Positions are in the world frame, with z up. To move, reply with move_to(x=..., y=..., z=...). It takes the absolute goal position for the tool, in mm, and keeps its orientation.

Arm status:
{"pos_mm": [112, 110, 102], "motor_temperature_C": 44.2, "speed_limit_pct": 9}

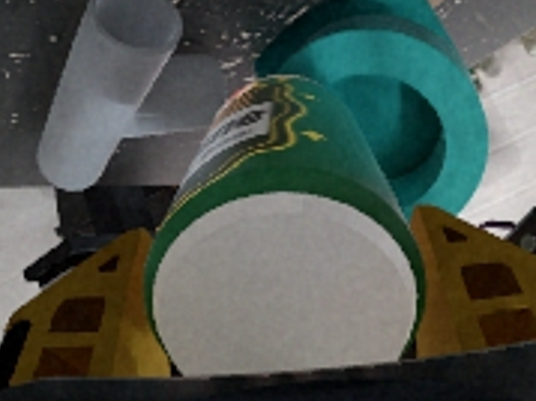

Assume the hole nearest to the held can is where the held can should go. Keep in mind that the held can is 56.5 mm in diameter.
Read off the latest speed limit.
9%
